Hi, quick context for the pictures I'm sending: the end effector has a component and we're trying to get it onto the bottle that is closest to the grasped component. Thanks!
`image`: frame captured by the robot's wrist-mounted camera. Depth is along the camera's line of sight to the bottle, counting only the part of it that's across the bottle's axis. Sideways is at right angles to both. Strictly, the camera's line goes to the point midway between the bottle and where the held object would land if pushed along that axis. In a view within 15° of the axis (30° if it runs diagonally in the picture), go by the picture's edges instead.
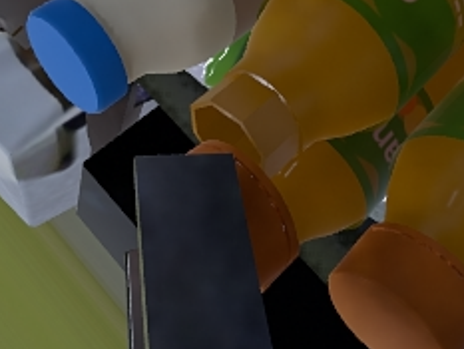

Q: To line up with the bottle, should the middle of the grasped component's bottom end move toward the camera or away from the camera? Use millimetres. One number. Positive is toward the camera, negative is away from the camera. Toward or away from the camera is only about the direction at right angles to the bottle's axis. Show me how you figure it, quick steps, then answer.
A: Leading end at (243, 202), bottle at (226, 144)
Gap along the axis ≈ 10.7 mm
Pushed straight on, it lands at (274, 172)
Its miss has a component of 16.4 px toward the camera
Scale that way ≈ 1.85 px/mm
Offset = 16.4 / 1.85 = 8.9 mm
=> -8.9
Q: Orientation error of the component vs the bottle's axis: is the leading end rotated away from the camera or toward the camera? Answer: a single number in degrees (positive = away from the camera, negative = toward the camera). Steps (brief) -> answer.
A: If it were straight, the component would be seen about 67° from end-on
It's seen about 63° from end-on
Its tail end leans 67 - 63 = 4° toward the camera, so its leading end points away from the camera
=> 4
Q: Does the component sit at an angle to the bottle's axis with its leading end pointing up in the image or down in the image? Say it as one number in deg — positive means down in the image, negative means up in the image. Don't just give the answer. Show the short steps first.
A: Leading end at (243, 202)
10 mm back along its center line: (211, 227)
If it were straight, that would be at (212, 231)
The difference has a component of 4.5 px up in the image
At about 4.72 px/mm, that's 4.5 / 4.72 = 1.0 mm
Its tail end leans asin(1.0 / 10) = 6° that way, so its leading end points down in the image
=> 6
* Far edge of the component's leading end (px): (219, 220)
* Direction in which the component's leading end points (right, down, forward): [0.74, -0.43, 0.51]
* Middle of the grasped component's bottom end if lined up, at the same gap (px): (196, 170)
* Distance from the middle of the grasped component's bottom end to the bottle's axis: 15.5 mm
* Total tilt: 7 degrees
